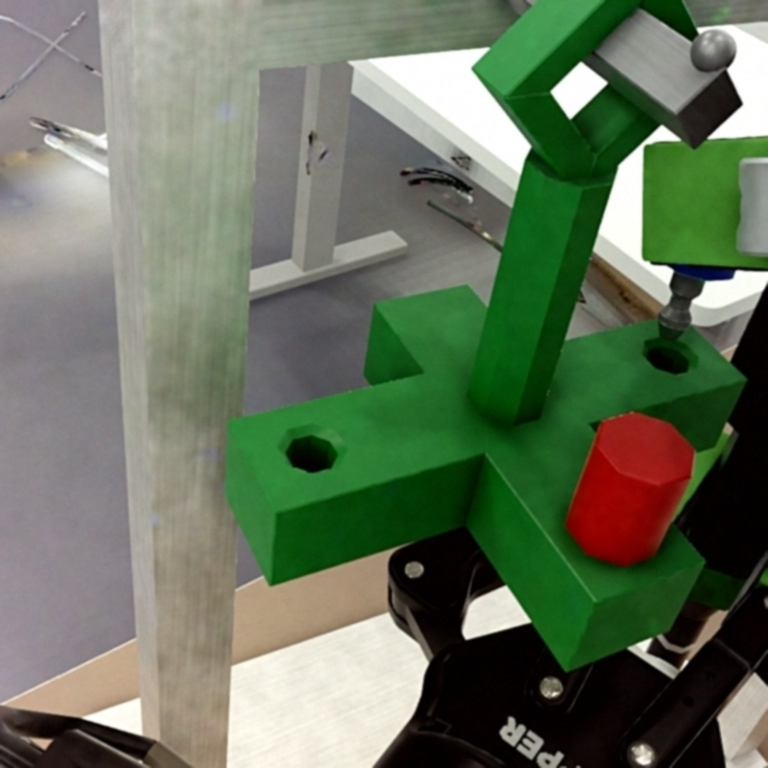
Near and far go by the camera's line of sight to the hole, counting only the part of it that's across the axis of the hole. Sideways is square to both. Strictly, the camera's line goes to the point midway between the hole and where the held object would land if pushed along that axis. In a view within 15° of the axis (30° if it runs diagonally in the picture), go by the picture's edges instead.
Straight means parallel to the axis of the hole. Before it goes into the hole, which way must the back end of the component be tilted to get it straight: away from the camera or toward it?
The back end must be tilted 13° toward the camera.
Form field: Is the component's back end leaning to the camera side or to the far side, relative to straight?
The back end leans 13° to the far side.
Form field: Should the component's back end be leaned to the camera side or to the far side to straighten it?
The back end should be leaned 13° to the camera side.
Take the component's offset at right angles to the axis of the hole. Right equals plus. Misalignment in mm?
-1.9 mm
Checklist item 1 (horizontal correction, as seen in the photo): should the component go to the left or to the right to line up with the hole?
Right
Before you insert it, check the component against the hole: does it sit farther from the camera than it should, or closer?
Farther
